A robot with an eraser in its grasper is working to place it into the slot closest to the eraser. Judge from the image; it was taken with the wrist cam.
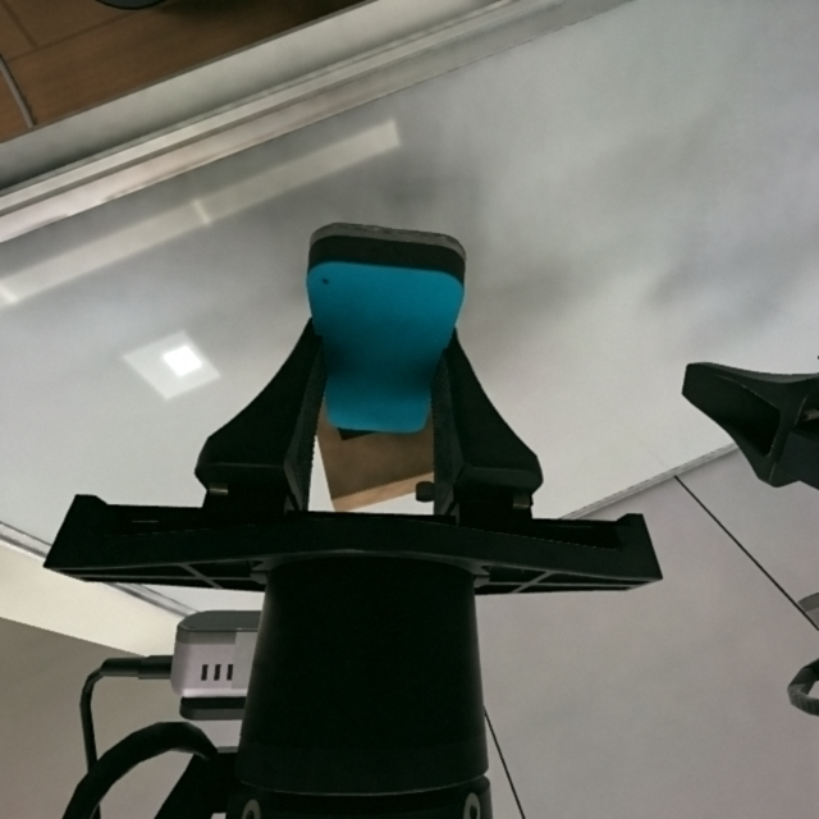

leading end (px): (376, 417)
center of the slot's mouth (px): (381, 414)
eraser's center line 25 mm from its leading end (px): (378, 392)
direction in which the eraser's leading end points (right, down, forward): [-0.10, 0.48, 0.87]
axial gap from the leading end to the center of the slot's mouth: 21 mm
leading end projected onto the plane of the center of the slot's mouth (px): (376, 433)
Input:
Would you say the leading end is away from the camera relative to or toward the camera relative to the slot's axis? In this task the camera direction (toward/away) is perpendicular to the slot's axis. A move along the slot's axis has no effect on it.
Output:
toward
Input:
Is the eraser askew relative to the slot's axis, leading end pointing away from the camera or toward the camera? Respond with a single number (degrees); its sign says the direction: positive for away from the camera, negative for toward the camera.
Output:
-2
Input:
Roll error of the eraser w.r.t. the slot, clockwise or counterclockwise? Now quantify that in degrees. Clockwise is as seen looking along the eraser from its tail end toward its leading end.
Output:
18 degrees clockwise
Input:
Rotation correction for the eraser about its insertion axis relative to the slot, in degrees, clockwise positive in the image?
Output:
-18
